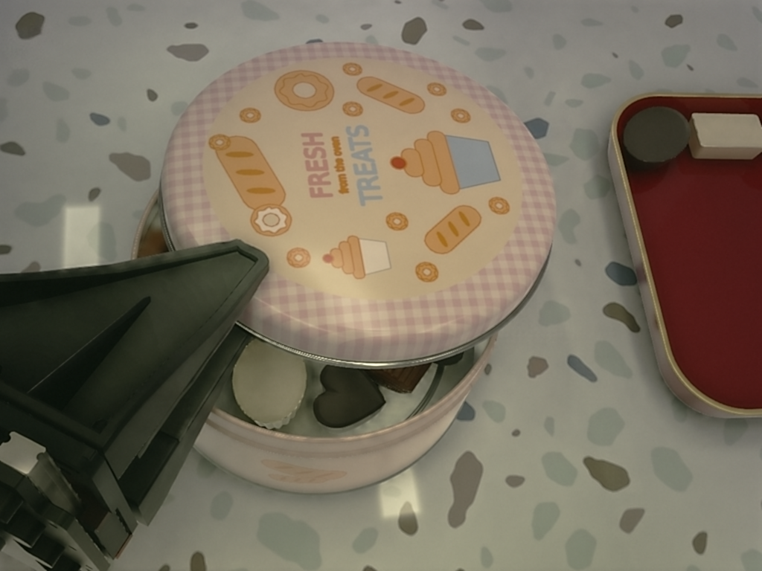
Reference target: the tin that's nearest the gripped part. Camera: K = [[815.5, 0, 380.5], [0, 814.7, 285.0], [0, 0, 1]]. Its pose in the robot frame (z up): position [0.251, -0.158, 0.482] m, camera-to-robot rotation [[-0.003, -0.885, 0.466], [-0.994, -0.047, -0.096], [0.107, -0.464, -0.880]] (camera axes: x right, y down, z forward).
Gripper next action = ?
Swing the gripped part's top 6.6° nearer to the camera, pivoting on its lower end. Shift the gripped part 10.4 mm to the left and 20.4 mm nearer to the camera. Then guide it straight on.

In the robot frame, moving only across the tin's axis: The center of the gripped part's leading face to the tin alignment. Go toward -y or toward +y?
+y

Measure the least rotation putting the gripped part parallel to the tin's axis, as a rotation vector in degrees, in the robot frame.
[-2, -6, 0]

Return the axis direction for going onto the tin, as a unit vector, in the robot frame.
[0.00, 0.00, -1.00]

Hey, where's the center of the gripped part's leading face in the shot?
(361, 196)

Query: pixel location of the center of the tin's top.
(323, 259)

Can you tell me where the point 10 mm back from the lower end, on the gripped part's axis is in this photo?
(364, 177)

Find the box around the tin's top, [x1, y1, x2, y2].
[129, 111, 508, 442]

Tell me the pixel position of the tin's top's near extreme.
(299, 442)

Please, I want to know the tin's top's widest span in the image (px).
379

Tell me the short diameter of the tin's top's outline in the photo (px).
330

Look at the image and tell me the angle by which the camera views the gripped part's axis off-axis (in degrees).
40.9

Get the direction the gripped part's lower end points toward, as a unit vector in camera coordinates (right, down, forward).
[-0.14, 0.56, 0.82]

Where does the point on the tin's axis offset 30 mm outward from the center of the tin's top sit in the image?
(327, 213)

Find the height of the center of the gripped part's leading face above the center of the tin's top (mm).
12.5

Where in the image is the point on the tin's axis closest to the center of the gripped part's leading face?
(325, 241)

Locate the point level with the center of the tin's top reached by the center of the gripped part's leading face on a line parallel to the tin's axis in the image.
(358, 215)

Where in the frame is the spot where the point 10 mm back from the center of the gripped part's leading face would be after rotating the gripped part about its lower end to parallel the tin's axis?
(363, 179)
